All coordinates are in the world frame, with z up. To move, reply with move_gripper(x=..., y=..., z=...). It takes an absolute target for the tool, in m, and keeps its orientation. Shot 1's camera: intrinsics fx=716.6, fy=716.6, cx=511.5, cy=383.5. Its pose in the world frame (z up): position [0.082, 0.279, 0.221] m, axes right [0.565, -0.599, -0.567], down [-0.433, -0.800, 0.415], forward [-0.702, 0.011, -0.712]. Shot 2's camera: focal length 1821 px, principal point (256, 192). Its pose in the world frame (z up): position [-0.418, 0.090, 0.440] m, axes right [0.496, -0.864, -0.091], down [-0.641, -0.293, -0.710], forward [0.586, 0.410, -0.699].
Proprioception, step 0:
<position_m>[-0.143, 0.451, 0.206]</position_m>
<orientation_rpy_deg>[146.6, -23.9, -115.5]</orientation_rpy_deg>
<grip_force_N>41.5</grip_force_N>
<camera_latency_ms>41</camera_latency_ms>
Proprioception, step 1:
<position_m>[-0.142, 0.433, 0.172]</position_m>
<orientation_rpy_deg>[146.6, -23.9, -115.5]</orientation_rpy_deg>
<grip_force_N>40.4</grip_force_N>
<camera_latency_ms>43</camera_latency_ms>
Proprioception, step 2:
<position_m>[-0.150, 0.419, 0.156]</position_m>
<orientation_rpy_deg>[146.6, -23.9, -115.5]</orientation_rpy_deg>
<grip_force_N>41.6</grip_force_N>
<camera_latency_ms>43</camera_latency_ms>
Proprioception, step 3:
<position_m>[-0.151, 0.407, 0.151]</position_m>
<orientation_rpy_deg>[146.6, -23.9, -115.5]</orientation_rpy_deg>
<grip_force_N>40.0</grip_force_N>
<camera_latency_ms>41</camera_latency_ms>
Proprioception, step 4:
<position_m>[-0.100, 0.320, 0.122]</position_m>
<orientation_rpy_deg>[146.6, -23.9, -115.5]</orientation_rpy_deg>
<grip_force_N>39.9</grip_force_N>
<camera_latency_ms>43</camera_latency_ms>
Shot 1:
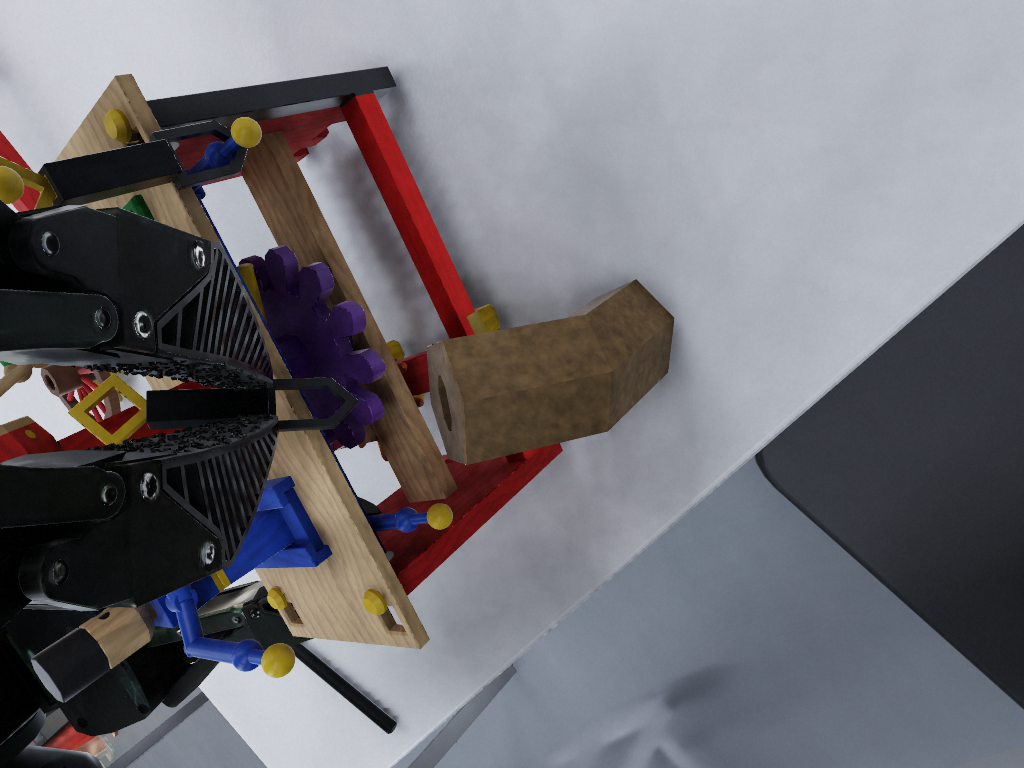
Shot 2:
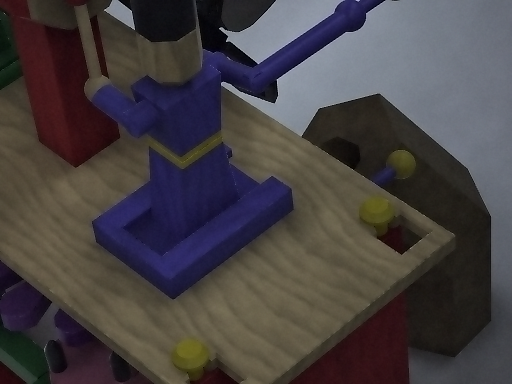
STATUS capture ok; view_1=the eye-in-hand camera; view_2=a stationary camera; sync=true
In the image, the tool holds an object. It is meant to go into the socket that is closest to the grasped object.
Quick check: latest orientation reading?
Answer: [146.6, -23.9, -115.5]
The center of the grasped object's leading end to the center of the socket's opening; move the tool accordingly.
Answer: move_gripper(x=-0.094, y=0.305, z=0.101)
